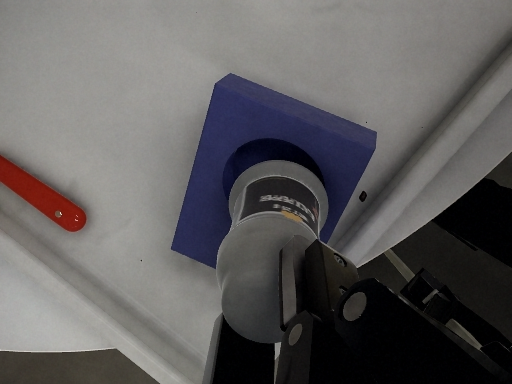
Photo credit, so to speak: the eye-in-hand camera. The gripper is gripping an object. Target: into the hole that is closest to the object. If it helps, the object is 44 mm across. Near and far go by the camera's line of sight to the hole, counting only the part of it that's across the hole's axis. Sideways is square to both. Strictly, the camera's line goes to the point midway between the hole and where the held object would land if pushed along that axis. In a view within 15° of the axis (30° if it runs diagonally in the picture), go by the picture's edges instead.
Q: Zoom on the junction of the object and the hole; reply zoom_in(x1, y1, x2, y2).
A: zoom_in(130, 74, 440, 384)
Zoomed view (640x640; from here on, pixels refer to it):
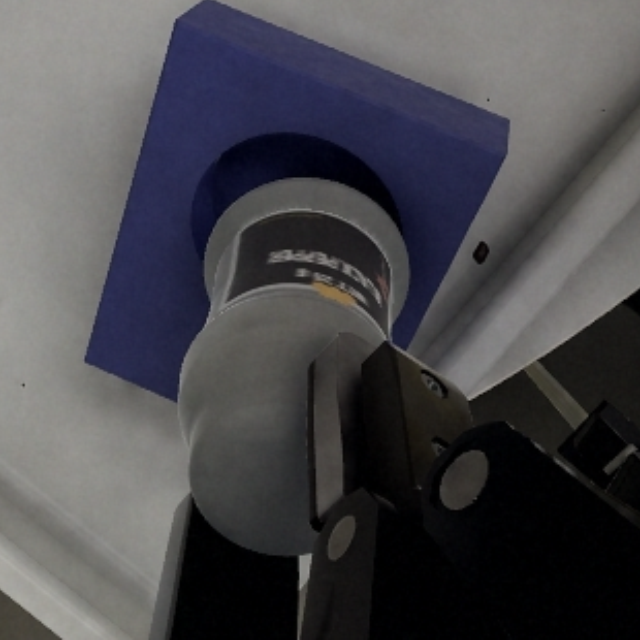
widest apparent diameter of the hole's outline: 218 px
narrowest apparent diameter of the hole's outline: 188 px
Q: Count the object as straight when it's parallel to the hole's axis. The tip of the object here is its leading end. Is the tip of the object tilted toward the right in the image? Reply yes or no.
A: no
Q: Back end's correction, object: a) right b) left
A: b
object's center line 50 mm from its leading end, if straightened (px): (241, 410)
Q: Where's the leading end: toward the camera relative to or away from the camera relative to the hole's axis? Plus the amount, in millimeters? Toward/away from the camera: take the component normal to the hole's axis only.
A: away, 0.8 mm
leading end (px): (306, 269)
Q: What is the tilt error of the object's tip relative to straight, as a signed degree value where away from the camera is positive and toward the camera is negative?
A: +5°
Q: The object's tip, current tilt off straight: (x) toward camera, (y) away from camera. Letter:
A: y
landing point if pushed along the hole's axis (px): (315, 249)
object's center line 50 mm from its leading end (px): (289, 410)
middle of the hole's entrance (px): (293, 235)
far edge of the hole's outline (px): (255, 315)
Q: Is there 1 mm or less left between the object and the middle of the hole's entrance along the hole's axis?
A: no
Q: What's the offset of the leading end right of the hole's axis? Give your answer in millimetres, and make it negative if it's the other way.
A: 5.8
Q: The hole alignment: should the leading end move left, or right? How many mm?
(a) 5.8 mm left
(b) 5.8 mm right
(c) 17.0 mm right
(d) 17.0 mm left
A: a
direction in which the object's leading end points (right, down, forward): [0.10, -0.45, 0.89]
